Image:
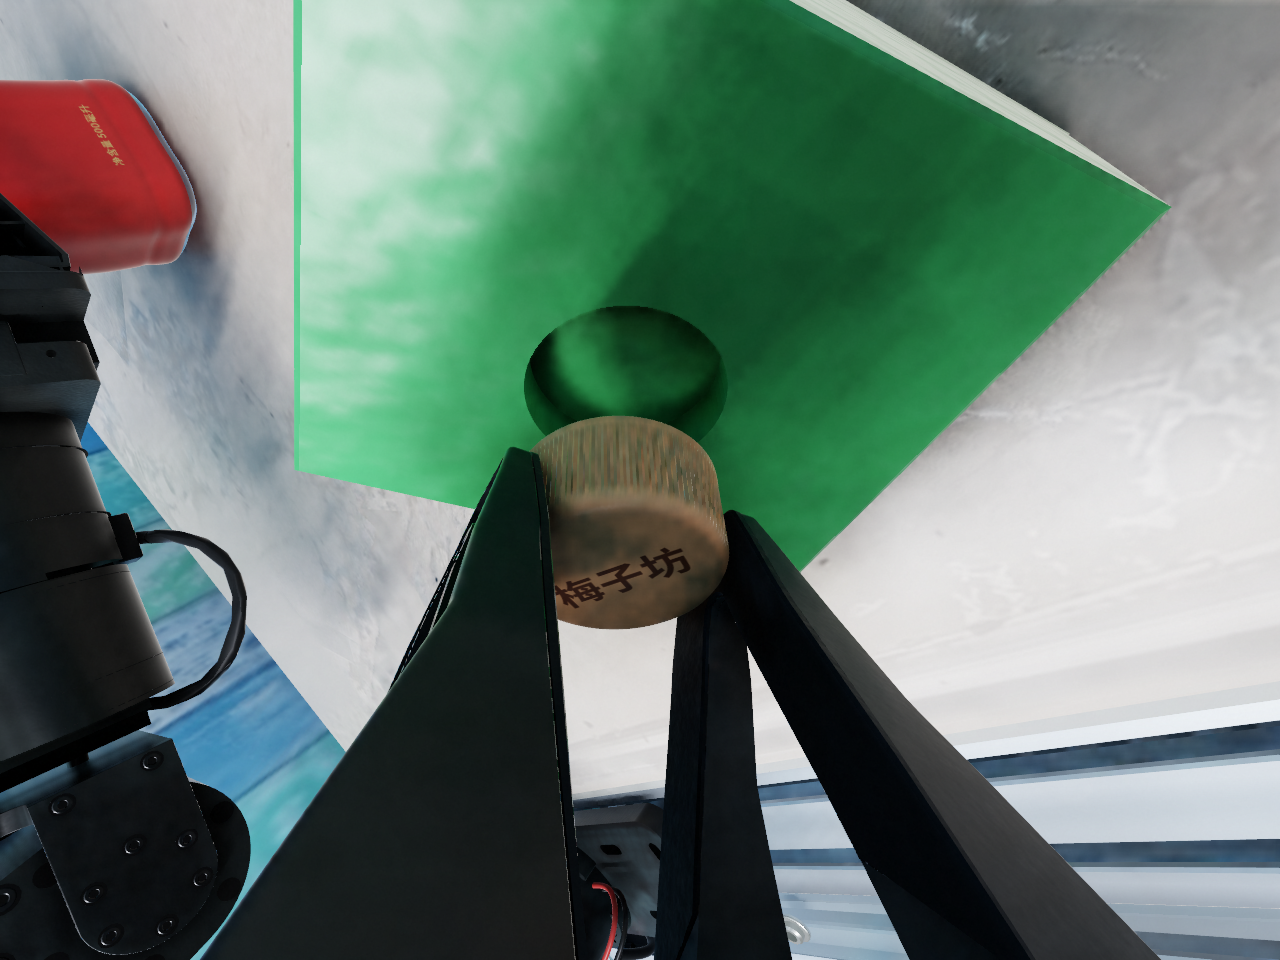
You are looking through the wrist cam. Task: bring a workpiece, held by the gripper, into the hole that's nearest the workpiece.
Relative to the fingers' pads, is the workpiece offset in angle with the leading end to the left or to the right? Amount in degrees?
0°

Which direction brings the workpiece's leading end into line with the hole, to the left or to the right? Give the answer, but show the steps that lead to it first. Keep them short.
Leading end at (616, 492), hole at (626, 395)
Gap along the axis ≈ 15.3 mm
Pushed straight in, it lands at (616, 424)
Its miss has a component of 10.5 px to the left
Scale that way ≈ 6.13 px/mm
Offset = 10.5 / 6.13 = 1.7 mm
=> right

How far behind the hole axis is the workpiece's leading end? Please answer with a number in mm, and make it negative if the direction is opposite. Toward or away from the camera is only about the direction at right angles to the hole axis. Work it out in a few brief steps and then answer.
Leading end at (616, 492), hole at (626, 395)
Gap along the axis ≈ 15.3 mm
Pushed straight in, it lands at (616, 424)
Its miss has a component of 28.4 px away from the viewer
Scale that way ≈ 4.69 px/mm
Offset = 28.4 / 4.69 = 6.1 mm
=> 6.1

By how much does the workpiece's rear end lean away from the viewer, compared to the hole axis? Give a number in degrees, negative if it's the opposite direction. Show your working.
If it were straight, the workpiece would be seen about 48° from end-on
It's seen about 47° from end-on
Its rear end leans 48 - 47 = 1° toward the viewer, so its leading end points away from the viewer
=> -1
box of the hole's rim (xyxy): [523, 306, 727, 465]
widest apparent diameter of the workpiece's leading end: 202 px
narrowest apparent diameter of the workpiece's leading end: 140 px
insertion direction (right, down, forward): [-0.03, -0.73, 0.68]
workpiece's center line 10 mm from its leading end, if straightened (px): (617, 546)
